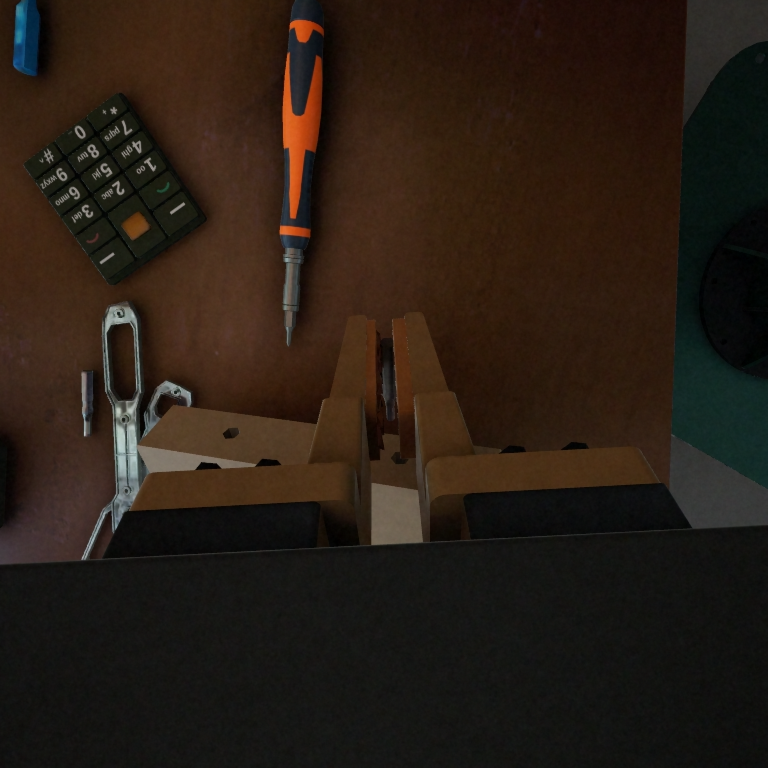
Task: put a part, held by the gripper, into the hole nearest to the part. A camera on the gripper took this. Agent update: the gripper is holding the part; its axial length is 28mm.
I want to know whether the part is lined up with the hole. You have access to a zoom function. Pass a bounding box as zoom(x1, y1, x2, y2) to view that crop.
zoom(300, 270, 510, 480)
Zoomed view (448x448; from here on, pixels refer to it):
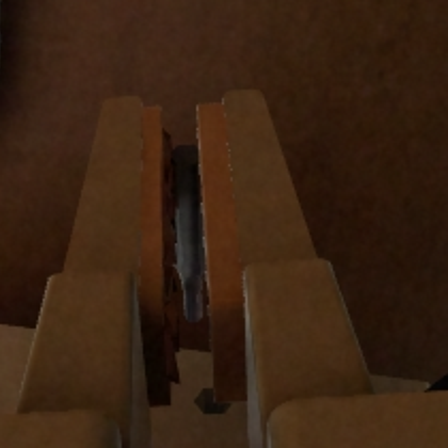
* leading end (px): (193, 318)
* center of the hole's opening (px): (213, 400)
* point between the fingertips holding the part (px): (185, 148)
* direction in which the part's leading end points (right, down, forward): [0.04, 0.70, 0.71]
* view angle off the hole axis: 43°
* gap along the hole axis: 15 mm
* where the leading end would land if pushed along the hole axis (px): (199, 398)
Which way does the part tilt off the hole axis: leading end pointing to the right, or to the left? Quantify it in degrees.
left, 1°
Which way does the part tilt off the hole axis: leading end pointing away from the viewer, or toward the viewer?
away
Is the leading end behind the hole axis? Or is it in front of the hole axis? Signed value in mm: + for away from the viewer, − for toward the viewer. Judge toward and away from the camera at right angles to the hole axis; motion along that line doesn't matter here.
1
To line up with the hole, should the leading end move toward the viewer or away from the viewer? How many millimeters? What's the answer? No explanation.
toward, 1 mm
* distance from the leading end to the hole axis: 2 mm
